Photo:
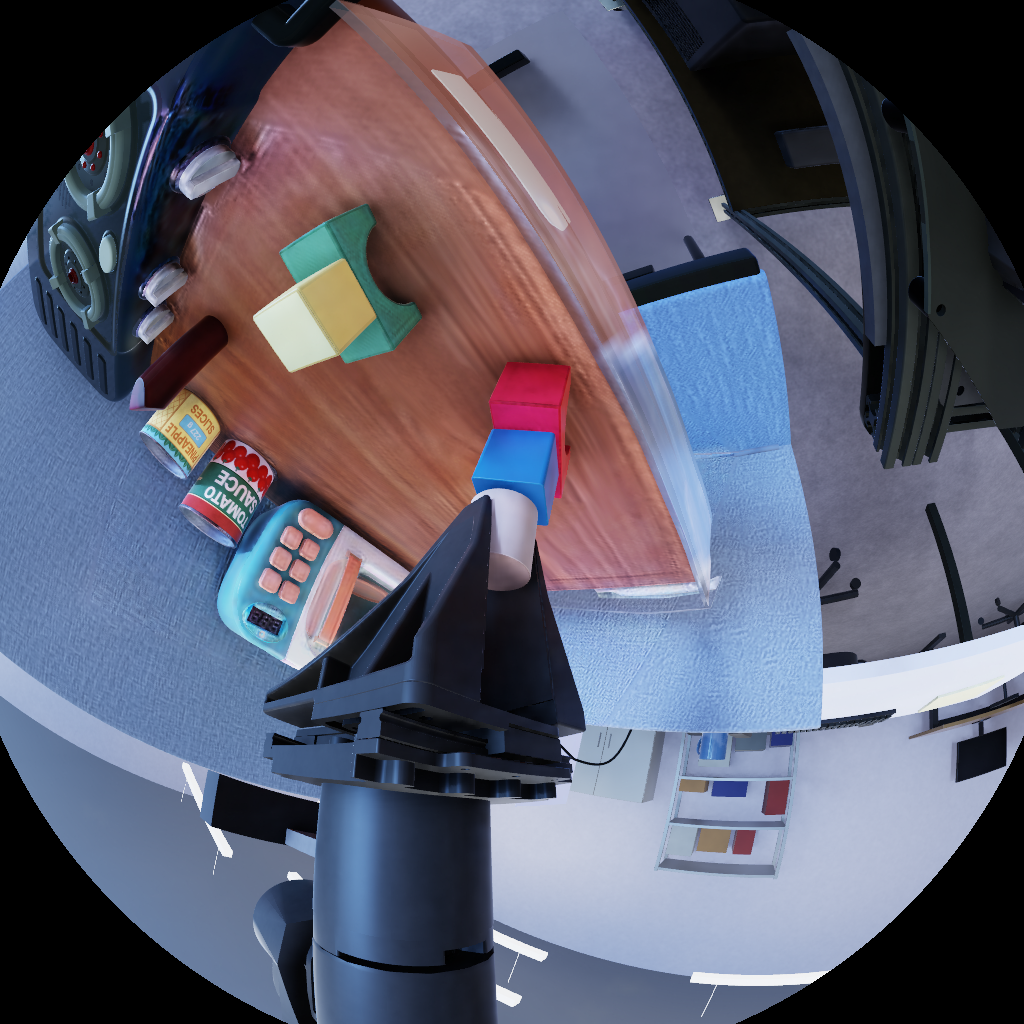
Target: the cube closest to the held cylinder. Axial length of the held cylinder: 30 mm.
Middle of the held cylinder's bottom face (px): (504, 511)
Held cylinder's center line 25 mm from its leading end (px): (494, 562)
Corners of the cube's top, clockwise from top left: (470, 477), (543, 484), (548, 526), (484, 518)
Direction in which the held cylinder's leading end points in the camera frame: [0.14, -0.77, 0.63]
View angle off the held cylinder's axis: 51.3°
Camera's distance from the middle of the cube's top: 16.0 cm
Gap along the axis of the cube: 3 mm
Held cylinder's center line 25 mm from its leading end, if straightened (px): (487, 563)
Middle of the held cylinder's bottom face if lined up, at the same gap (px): (509, 509)
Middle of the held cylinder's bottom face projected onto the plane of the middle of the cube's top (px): (505, 505)
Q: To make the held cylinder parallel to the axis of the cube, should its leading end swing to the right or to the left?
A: Right
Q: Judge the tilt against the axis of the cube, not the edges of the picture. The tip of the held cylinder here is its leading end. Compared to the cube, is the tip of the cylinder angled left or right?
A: Left.
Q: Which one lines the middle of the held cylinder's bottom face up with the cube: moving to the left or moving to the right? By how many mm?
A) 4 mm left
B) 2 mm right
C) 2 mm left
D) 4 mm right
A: B
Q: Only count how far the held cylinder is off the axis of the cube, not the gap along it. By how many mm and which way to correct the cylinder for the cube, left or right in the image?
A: 2 mm right
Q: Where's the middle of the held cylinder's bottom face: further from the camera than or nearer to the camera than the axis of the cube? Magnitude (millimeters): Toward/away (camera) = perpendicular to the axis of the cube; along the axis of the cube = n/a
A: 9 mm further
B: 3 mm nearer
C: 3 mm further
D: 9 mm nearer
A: C
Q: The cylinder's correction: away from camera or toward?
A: Toward the camera.
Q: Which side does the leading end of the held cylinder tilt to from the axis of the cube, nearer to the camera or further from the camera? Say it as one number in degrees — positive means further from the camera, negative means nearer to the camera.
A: 6.1
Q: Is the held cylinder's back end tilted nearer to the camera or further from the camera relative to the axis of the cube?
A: Nearer
